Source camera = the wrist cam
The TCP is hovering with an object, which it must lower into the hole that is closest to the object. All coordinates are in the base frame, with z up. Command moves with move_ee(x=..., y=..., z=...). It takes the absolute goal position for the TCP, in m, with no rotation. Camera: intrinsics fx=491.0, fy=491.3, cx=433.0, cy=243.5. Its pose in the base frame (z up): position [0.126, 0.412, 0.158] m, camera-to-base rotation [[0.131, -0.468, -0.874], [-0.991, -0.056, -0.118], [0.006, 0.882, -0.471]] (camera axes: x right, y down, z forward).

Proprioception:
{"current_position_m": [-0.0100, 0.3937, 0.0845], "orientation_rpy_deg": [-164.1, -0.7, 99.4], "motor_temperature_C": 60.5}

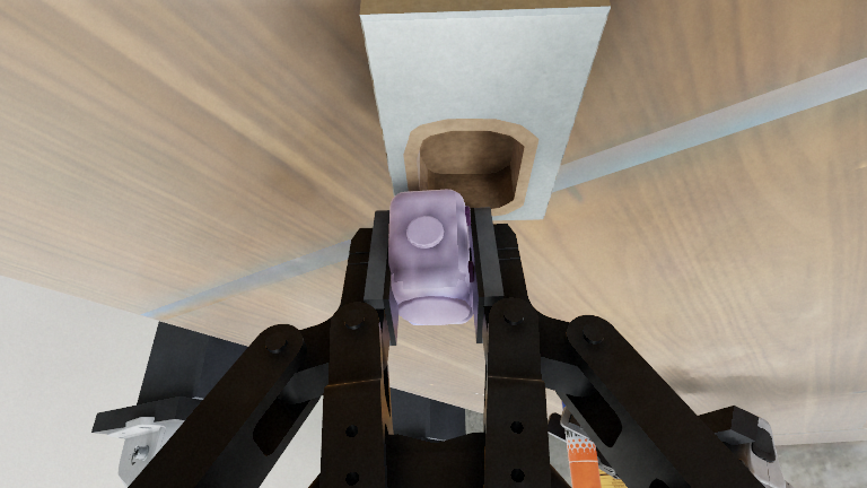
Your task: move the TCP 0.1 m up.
move_ee(x=-0.0100, y=0.3937, z=0.1845)
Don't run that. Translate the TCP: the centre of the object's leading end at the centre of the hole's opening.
move_ee(x=0.0071, y=0.3850, z=0.0805)
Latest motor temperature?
60.5 C
